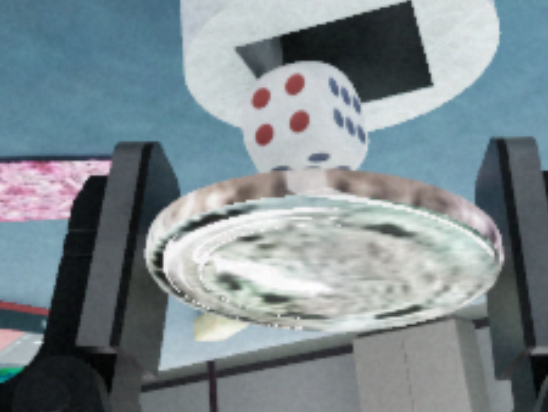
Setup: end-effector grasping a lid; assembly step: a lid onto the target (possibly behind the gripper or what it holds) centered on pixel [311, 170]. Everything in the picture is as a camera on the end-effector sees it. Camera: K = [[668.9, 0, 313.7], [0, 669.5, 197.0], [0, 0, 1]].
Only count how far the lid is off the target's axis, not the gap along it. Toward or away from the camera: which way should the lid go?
Toward the camera
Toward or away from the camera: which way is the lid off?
Away from the camera
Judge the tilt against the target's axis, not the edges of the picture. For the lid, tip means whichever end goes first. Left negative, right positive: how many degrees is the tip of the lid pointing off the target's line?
7°
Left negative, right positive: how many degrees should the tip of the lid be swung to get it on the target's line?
-7°
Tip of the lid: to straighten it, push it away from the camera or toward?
Toward
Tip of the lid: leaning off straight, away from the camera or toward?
Away
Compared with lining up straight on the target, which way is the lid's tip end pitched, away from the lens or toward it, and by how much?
Away from the lens, 9°
